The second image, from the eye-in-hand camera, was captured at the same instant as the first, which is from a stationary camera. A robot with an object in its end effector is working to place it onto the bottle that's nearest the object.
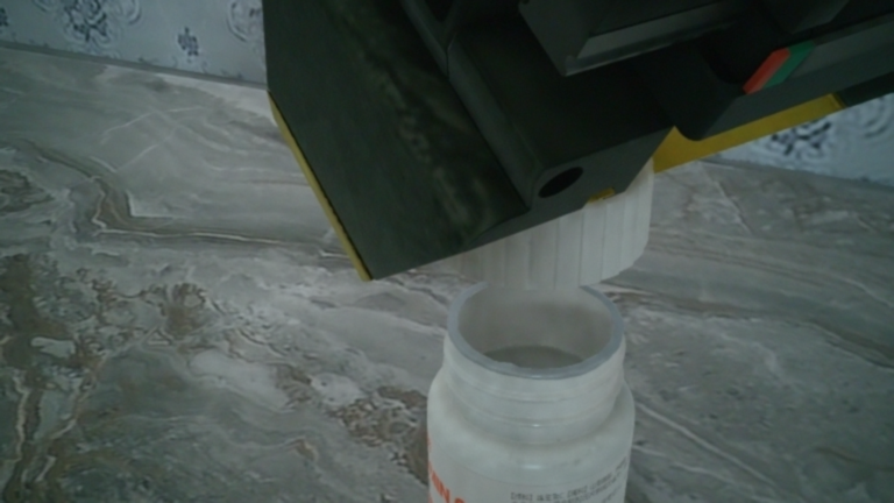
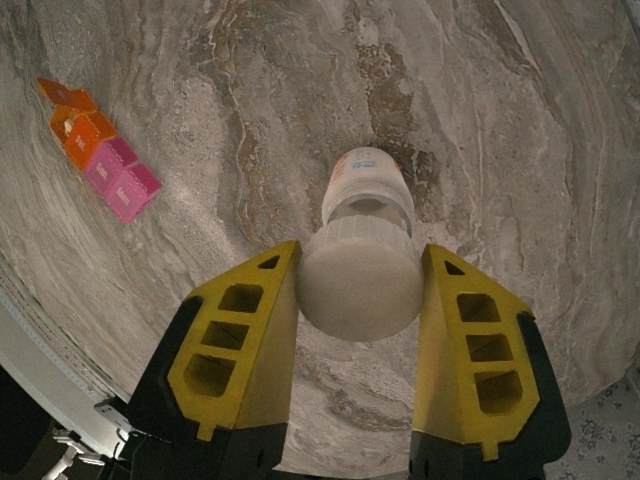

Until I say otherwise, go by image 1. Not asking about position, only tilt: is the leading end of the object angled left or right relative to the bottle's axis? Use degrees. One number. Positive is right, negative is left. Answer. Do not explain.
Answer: 0
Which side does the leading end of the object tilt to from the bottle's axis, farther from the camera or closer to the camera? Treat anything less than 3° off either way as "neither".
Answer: neither
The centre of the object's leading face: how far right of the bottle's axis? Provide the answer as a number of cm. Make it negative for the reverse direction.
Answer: -0.1
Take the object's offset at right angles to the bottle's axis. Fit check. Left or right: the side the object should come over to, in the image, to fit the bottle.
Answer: Right
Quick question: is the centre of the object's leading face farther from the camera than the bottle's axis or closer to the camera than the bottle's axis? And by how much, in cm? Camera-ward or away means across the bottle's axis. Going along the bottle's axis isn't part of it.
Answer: Closer, 0.3 cm
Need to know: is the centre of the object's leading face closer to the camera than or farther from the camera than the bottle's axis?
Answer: Closer
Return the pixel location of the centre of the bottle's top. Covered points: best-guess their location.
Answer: (535, 320)
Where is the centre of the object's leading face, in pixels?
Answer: (535, 227)
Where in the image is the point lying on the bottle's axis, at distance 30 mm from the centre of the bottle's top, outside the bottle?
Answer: (542, 187)
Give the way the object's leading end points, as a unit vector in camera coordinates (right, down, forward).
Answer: [0.01, 0.84, 0.54]
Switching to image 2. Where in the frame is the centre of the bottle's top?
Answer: (368, 234)
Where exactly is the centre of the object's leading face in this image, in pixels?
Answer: (360, 270)
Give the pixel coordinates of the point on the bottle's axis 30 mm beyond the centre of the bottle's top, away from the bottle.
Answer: (369, 276)
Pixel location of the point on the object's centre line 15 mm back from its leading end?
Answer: (359, 297)
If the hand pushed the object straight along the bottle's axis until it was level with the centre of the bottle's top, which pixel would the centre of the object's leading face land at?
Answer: (361, 239)
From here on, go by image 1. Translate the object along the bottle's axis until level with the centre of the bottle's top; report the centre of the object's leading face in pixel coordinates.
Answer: (529, 329)
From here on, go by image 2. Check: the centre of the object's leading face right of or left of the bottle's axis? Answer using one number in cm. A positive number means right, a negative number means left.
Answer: -0.3
